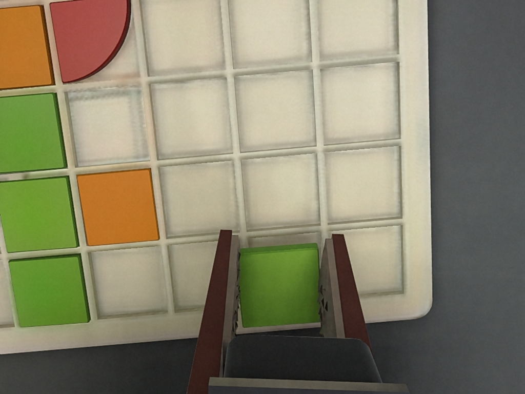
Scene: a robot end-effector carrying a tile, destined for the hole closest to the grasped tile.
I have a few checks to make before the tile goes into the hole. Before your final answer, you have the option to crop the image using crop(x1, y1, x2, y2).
crop(140, 160, 340, 360)
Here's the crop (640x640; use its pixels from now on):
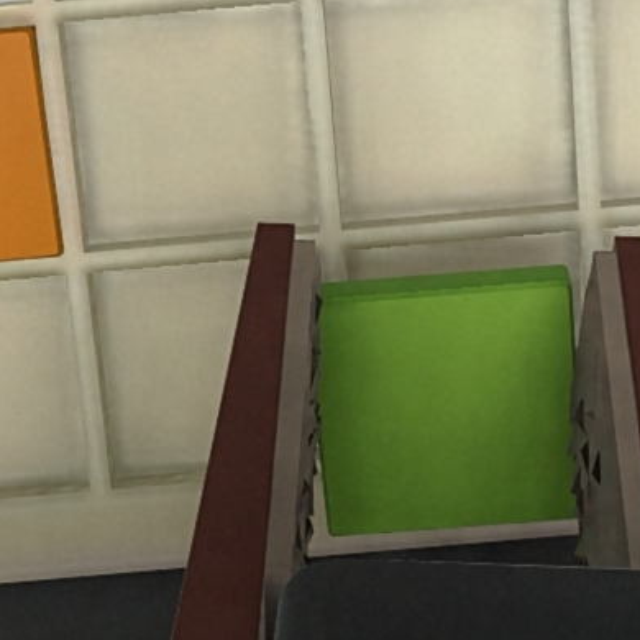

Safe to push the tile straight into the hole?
No. Swing the tile's tail end 5.6 degrees nearer to the camera, pivoting on its leading end. Move the tile 2.8 mm to the right and 3.1 mm further from the camera. Then push it straight in.

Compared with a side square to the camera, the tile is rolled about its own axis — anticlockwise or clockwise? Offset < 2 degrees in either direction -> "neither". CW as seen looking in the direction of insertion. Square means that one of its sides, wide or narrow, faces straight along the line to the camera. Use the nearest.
neither

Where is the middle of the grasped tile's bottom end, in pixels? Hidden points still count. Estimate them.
(446,393)

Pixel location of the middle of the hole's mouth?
(468,351)

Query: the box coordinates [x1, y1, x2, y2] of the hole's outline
[341, 229, 593, 469]

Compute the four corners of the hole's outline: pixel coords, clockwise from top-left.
(341,246), (581,229), (593,454), (359,469)

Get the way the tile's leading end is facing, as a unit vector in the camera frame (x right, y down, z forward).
[0.00, -0.30, 0.95]

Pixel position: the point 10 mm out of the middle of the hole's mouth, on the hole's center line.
(471,382)

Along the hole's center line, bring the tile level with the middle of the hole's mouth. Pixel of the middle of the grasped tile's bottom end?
(442,327)
